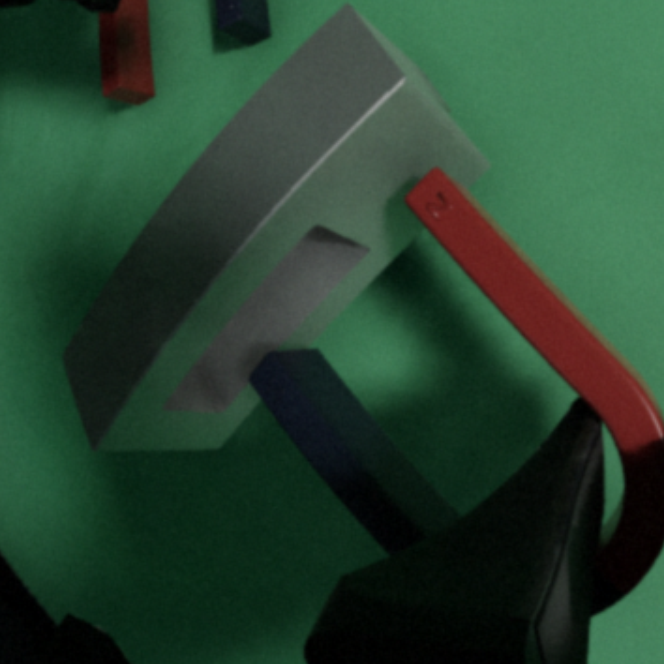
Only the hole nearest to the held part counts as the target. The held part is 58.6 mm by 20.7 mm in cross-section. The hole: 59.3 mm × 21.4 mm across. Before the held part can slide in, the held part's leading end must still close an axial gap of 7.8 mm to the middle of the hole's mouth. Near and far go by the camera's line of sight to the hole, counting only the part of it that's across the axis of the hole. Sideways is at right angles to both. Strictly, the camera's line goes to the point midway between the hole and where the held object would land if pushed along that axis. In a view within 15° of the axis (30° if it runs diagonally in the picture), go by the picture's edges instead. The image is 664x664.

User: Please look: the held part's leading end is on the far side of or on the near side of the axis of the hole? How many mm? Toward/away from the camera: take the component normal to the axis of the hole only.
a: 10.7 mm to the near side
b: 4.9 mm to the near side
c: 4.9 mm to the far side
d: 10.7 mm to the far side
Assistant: a
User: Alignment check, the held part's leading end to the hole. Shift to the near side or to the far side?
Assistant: far side
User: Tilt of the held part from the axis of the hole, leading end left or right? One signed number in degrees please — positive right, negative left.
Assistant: -6
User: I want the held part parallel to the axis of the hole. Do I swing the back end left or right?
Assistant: left
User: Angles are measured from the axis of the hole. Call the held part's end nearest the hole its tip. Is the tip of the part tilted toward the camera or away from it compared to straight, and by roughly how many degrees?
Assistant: Toward the camera, 8°
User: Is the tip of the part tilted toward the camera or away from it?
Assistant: toward
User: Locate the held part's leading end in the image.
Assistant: (352, 279)
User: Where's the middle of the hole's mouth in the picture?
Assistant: (259, 330)
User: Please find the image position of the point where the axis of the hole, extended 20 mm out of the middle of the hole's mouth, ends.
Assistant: (301, 404)
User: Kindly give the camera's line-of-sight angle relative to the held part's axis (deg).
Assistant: 68°
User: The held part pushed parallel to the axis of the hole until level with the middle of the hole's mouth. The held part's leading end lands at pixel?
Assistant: (335, 251)
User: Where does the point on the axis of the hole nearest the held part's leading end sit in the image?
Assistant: (274, 358)
